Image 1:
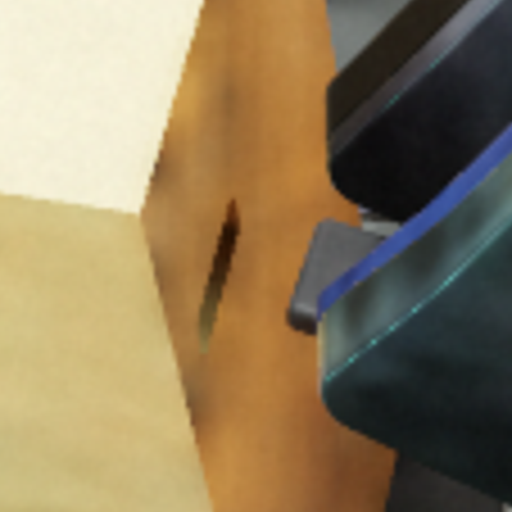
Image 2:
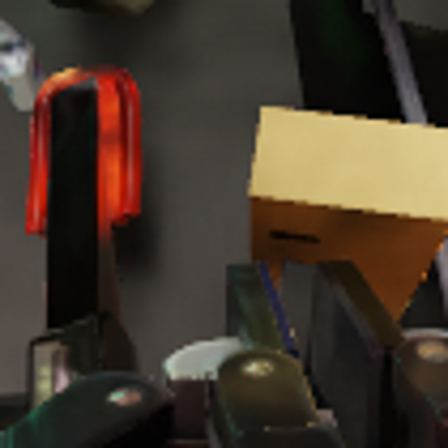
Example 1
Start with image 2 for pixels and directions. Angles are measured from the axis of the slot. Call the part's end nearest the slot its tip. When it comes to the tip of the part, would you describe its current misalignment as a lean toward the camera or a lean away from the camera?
Toward
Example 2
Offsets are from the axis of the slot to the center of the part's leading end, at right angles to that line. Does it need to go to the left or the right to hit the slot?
left
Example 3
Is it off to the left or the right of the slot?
right
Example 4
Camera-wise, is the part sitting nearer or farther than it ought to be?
farther
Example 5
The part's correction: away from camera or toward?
Toward the camera.
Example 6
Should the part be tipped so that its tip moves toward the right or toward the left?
Its tip should move toward the left.
